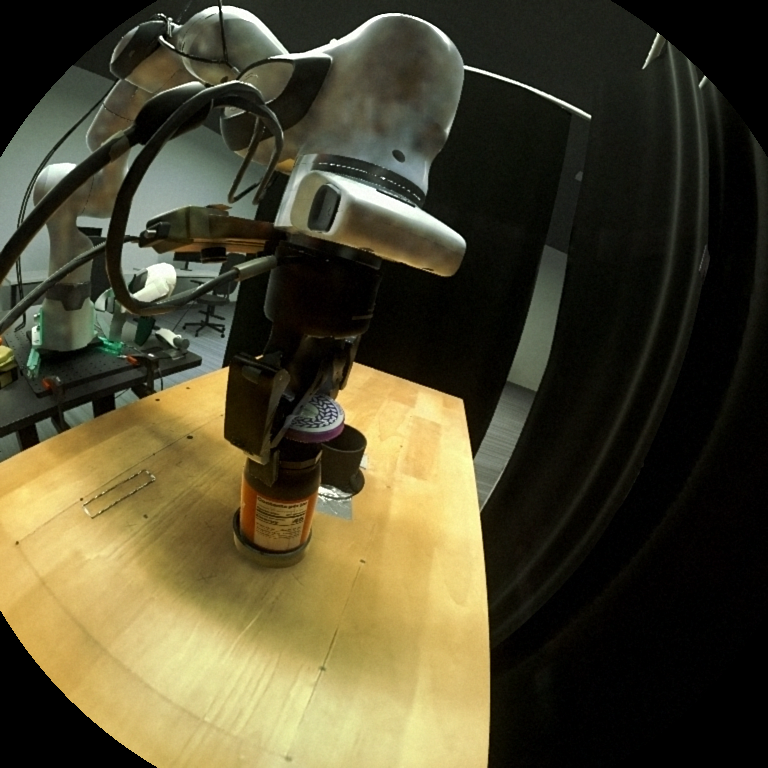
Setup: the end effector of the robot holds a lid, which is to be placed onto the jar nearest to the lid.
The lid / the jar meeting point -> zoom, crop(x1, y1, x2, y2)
crop(220, 350, 390, 520)
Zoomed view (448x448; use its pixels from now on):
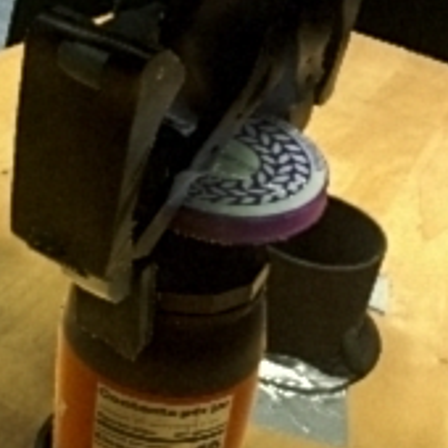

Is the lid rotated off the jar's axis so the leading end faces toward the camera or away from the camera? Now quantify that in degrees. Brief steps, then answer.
If it were straight, the lid would be seen about 63° from end-on
It's seen about 57° from end-on
Its upper end leans 63 - 57 = 6° toward the camera, so its leading end points away from the camera
=> away, 6 degrees

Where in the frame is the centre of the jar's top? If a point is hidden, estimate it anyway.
[178, 238]

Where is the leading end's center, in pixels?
[217, 173]

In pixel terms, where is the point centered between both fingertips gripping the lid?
[177, 294]

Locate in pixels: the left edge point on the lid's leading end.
[108, 150]

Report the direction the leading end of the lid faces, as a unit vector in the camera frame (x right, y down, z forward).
[-0.30, 0.87, 0.39]

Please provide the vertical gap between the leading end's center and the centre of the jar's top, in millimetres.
28.6 mm

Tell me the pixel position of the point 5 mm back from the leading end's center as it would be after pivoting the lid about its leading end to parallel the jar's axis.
[220, 158]

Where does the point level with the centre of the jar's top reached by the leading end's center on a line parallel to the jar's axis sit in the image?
[202, 252]
